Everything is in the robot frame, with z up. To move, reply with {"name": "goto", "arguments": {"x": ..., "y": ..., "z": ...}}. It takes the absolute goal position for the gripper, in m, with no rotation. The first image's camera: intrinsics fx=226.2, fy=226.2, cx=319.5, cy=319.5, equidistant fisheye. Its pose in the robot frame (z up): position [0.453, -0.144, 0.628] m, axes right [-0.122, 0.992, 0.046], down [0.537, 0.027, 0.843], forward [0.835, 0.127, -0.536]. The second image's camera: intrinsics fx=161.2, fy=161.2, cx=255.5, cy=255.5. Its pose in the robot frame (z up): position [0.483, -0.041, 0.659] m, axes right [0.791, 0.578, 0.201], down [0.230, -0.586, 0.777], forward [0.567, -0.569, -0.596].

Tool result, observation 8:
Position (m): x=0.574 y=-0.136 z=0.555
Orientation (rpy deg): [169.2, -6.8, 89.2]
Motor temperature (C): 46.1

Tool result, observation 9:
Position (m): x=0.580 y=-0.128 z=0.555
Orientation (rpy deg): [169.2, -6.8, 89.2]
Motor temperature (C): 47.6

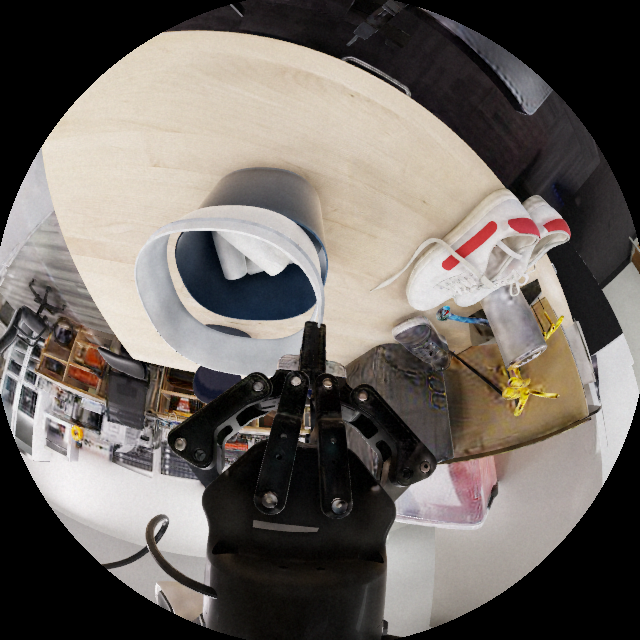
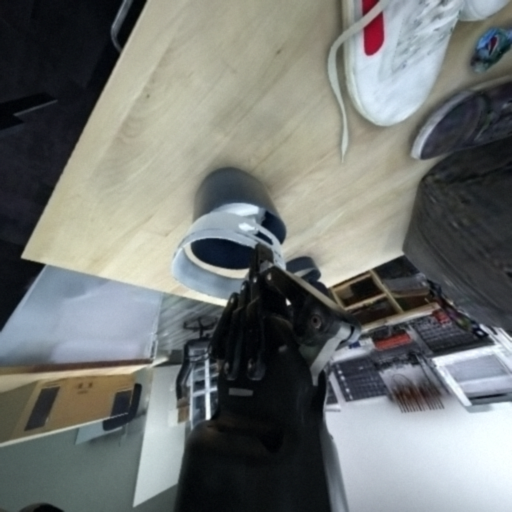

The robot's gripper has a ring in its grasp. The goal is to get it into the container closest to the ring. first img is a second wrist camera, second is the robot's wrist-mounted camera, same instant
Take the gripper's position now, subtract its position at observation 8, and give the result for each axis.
x=0.006 y=0.008 z=0.000

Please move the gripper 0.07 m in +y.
{"name": "goto", "arguments": {"x": 0.580, "y": -0.058, "z": 0.555}}
